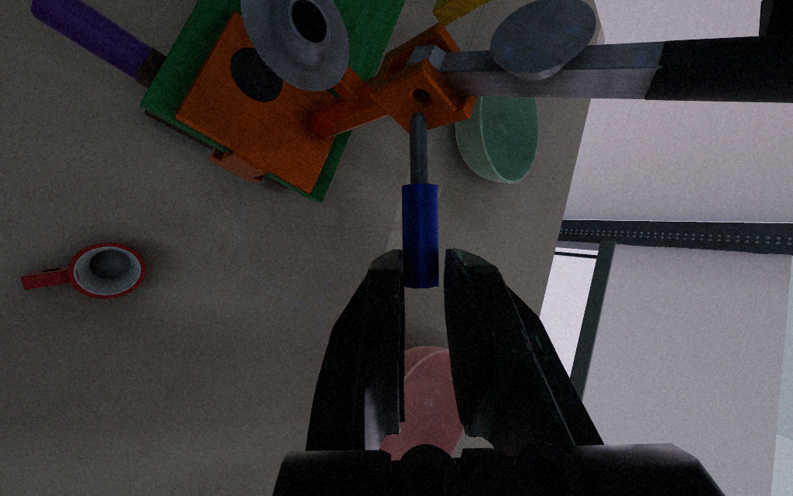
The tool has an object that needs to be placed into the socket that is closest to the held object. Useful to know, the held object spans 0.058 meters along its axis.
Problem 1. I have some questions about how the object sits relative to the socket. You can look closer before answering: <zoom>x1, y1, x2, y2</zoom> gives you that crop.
<zoom>330, 40, 500, 210</zoom>
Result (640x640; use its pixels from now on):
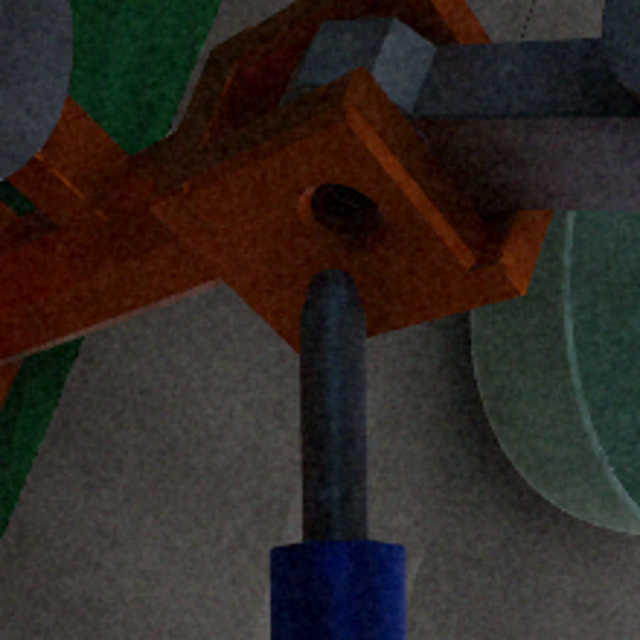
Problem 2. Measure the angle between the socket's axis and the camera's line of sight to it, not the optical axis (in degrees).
53.9°
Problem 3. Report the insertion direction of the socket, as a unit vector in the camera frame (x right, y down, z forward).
[0.34, -0.93, 0.17]
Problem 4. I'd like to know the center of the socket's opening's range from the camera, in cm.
11.0 cm
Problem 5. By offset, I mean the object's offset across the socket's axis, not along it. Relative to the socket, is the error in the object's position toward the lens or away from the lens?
Away from the lens
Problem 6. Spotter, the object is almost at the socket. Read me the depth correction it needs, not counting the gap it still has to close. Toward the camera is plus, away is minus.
+4 mm
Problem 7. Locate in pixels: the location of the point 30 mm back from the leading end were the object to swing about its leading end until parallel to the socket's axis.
[217, 575]
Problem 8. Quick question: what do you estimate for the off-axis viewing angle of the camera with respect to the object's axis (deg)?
68.6°
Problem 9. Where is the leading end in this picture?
[331, 275]
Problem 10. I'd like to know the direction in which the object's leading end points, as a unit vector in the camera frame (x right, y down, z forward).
[-0.02, -1.00, -0.04]
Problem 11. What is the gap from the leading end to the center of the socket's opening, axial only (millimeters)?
3 mm
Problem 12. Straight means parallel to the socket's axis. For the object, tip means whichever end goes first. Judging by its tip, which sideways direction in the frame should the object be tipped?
Right
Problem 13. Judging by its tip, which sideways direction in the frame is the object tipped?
Left
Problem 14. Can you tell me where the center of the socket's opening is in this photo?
[342, 218]
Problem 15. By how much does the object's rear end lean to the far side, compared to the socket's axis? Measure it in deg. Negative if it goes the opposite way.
+10.4
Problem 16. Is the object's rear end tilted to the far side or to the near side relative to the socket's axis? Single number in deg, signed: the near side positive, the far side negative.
-10.4
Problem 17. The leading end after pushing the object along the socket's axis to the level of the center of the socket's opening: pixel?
[342, 247]
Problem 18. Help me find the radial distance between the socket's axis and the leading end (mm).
4 mm
